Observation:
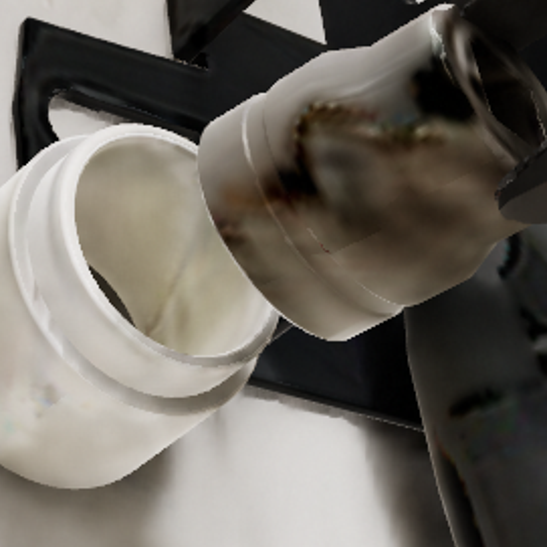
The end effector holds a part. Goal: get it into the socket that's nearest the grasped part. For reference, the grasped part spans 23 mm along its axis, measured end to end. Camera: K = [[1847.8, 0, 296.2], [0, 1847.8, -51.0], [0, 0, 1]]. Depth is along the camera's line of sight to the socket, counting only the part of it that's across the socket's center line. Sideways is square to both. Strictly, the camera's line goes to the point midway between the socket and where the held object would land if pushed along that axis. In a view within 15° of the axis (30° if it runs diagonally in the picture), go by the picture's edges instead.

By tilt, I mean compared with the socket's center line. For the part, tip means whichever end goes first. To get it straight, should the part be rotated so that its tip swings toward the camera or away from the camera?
Away from the camera
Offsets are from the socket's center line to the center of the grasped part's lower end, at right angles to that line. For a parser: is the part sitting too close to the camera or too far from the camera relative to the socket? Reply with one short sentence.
It is too close to the camera.
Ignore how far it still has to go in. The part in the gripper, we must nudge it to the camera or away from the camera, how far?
Away from the camera, 1.9 mm.
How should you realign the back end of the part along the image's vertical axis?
Tilt it up
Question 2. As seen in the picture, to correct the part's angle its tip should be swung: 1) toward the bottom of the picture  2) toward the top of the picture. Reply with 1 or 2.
1
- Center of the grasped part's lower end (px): [278, 231]
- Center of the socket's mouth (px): [177, 243]
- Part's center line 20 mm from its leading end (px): [474, 112]
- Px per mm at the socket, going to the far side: 7.8
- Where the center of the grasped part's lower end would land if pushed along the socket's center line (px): [201, 295]
